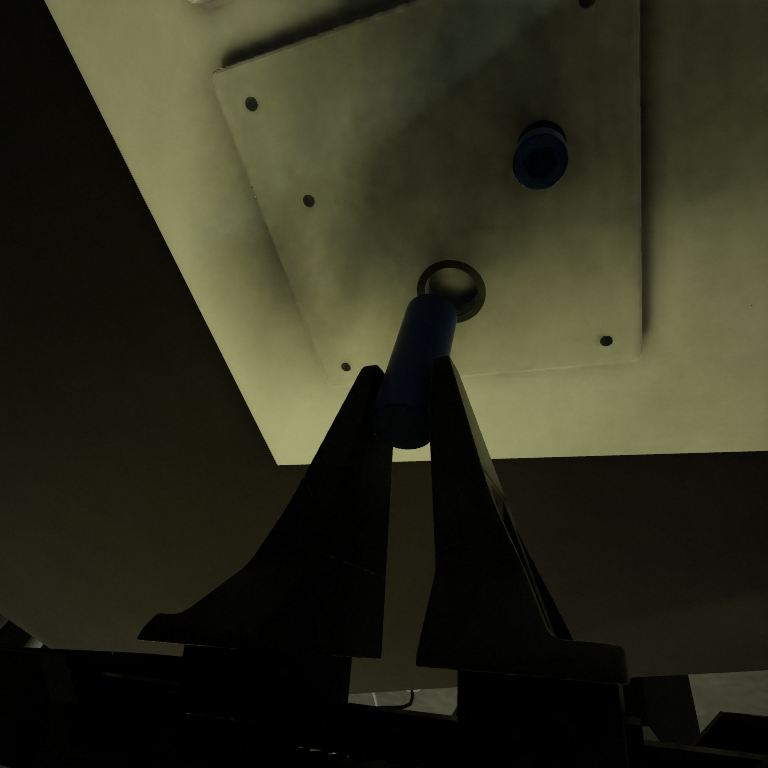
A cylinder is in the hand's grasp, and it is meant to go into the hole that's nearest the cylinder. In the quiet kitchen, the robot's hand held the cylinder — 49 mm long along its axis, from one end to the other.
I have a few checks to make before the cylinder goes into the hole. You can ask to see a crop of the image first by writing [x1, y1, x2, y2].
[320, 220, 560, 460]
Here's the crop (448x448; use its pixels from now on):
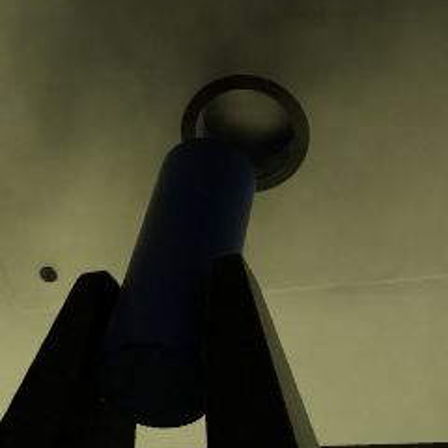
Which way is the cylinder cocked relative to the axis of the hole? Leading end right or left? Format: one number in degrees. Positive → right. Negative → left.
-3
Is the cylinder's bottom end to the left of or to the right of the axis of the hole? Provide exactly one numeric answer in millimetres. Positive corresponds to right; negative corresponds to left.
-3.5
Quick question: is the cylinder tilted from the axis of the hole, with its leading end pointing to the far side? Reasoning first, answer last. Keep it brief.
Leading end at [208, 177]
30 mm back along its center line: [177, 294]
If it were straight, that would be at [172, 276]
The difference has a component of 16.2 px to the far side
At about 5.6 px/mm, that's 16.2 / 5.6 = 2.9 mm
Its tail end leans asin(2.9 / 30) = 6° that way, so its leading end points to the near side
=> no
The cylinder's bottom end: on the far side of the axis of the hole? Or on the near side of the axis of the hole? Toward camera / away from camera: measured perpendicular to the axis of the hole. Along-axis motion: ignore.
far side
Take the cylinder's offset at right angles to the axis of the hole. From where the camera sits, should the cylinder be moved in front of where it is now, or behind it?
in front
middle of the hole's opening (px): [244, 136]
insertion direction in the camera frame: [0.24, -0.58, 0.78]
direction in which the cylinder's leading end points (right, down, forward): [0.22, -0.66, 0.72]
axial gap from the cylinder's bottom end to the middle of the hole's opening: 10.4 mm
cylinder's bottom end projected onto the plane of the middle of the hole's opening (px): [218, 149]
